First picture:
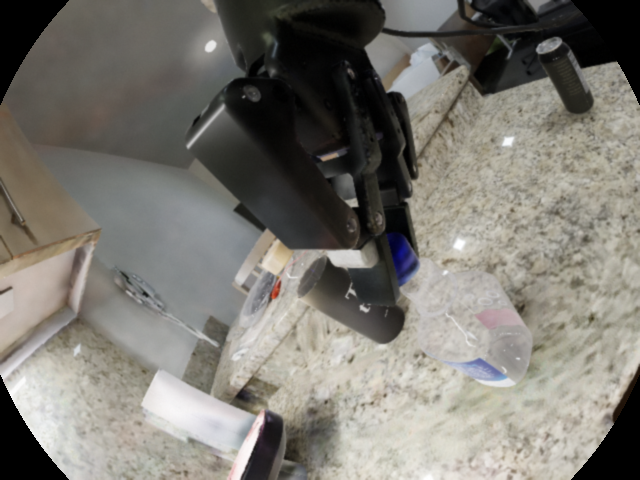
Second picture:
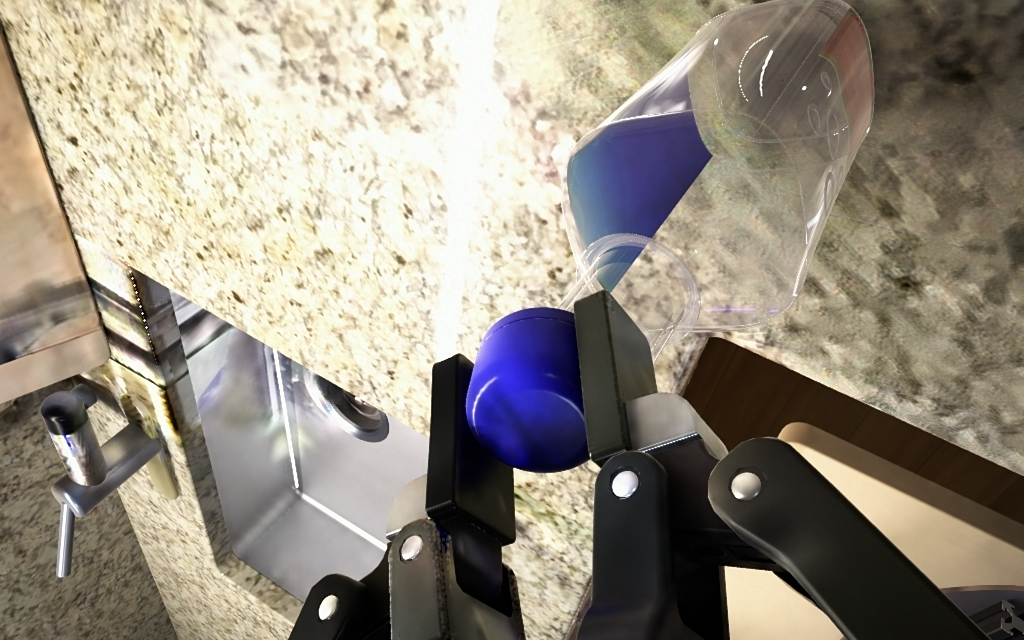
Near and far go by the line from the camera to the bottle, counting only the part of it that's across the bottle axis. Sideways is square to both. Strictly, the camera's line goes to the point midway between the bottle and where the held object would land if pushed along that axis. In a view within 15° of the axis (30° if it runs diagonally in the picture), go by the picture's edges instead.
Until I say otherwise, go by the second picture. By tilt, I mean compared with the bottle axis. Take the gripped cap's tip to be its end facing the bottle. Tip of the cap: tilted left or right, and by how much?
Left by 17°
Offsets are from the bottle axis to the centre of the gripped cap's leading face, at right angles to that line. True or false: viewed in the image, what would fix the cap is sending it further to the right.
True
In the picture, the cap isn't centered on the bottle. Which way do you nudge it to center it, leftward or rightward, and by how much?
Rightward, 6.4 mm
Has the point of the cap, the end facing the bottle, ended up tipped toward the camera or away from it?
Away from it
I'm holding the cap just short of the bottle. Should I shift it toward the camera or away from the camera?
I should shift it toward the camera.
